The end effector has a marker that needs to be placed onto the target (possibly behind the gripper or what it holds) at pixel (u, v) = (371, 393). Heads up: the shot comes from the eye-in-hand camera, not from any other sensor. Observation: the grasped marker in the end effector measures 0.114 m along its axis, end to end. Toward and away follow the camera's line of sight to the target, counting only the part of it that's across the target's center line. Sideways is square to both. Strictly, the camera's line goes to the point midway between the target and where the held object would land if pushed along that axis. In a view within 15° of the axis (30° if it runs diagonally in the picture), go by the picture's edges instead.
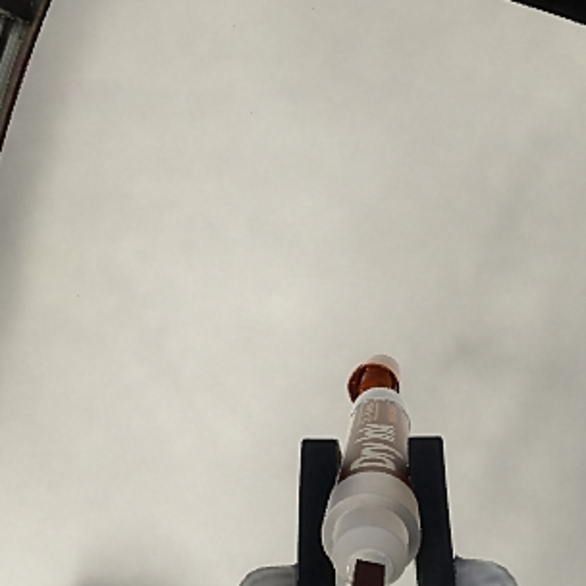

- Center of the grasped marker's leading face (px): x=380, y=414
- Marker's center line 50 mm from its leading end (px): x=376, y=463
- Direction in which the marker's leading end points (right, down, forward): [-0.05, 0.08, 1.00]
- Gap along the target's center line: 11.5 mm
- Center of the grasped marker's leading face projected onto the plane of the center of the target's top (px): x=384, y=404
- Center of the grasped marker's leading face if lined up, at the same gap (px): x=366, y=402
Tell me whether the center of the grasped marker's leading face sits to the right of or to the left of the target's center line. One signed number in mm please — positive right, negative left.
5.6
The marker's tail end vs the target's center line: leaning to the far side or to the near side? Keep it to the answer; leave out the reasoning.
Near side
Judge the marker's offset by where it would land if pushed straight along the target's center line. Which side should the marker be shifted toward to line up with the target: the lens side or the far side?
the lens side
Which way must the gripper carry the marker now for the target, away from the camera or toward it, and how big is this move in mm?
Toward the camera, 1.7 mm.
